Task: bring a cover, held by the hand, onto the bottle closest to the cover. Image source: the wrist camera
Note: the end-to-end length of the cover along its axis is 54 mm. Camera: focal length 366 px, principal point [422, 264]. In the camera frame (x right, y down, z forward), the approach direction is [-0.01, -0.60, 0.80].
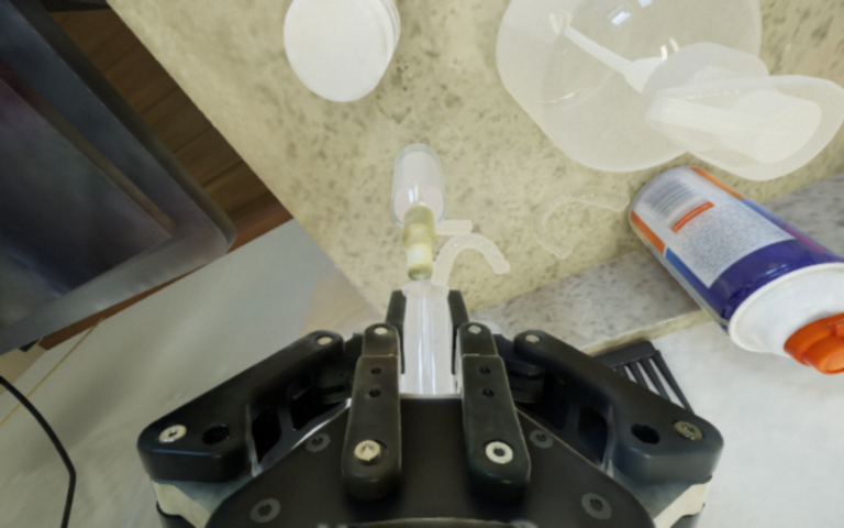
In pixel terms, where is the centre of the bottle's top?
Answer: [420, 273]
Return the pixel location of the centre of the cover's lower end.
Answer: [425, 289]
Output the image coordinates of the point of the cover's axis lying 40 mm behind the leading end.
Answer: [427, 379]
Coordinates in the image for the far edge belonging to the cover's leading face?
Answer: [425, 298]
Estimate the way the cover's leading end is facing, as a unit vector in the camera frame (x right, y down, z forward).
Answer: [-0.01, -0.88, 0.47]
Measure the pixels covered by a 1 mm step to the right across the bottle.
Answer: 2.2
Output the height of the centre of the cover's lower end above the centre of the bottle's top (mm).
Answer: 5.1 mm
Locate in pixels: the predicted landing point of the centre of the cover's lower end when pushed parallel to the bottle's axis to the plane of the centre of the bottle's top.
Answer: [425, 282]
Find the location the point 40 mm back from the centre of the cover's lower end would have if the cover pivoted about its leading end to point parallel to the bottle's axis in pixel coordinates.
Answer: [427, 360]
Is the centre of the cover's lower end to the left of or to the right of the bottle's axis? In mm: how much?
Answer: Right, 2.3 mm
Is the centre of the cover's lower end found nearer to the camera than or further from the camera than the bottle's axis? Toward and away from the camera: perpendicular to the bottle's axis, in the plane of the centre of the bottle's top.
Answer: Further
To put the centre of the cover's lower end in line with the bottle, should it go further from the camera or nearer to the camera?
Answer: Nearer
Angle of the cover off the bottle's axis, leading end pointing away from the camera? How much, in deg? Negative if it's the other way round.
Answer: -25
